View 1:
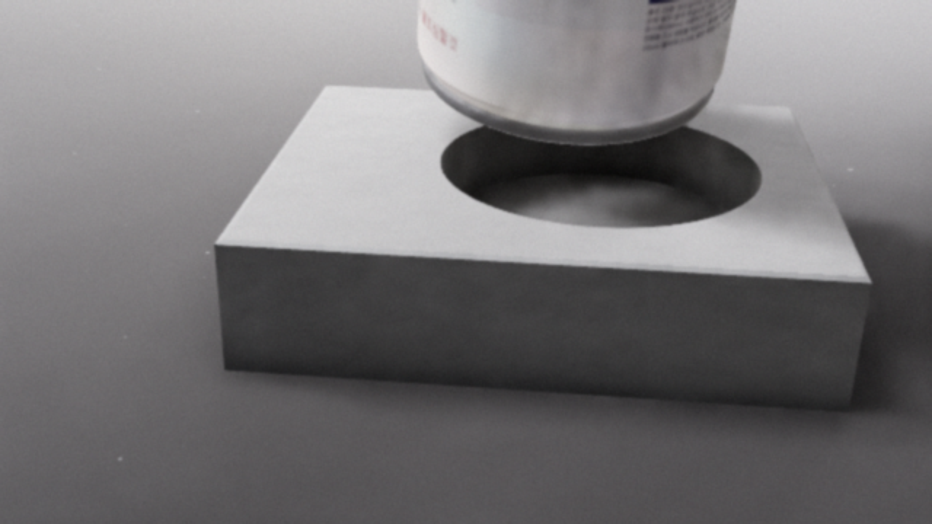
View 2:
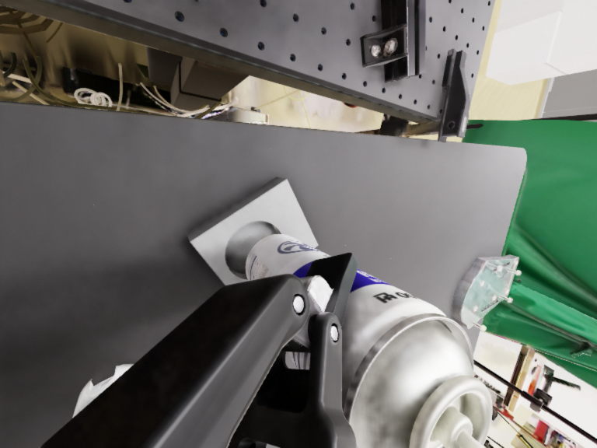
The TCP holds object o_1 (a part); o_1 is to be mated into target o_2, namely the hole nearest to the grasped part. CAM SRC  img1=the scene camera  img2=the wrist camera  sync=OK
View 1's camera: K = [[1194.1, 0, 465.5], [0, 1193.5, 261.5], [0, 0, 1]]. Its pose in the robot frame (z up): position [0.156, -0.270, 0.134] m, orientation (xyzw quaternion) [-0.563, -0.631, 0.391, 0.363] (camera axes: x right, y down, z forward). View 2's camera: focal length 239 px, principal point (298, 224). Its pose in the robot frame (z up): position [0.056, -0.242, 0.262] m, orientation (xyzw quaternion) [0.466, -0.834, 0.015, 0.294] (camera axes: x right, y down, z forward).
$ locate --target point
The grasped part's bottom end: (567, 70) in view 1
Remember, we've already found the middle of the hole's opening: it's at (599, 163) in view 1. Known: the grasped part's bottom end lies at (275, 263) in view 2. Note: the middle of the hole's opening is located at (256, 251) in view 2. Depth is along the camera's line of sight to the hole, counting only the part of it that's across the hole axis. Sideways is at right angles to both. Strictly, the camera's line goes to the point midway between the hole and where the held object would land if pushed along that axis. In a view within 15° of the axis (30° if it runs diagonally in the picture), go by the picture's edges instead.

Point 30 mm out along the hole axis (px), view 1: (610, 8)
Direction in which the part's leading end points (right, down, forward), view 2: [-0.38, -0.12, 0.92]
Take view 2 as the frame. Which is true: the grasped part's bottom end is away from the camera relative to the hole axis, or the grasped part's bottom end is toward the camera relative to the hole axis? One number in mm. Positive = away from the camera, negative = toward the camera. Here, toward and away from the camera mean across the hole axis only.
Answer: 17.3
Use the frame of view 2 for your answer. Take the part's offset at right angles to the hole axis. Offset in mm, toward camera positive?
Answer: -17.3 mm
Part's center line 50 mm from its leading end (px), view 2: (293, 280)
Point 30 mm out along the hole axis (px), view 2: (268, 262)
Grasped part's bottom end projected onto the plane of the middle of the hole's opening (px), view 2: (269, 258)
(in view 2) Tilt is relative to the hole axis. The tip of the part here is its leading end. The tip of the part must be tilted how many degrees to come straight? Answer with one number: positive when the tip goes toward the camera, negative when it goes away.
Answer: +12°
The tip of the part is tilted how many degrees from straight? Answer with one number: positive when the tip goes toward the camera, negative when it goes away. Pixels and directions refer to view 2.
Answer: -12°
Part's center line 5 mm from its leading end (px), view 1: (569, 47)
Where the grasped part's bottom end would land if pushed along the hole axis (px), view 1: (563, 134)
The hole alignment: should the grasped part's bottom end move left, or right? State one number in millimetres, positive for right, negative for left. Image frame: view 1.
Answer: 7.4
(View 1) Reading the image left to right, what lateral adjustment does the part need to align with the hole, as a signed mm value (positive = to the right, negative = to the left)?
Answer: +7.4 mm
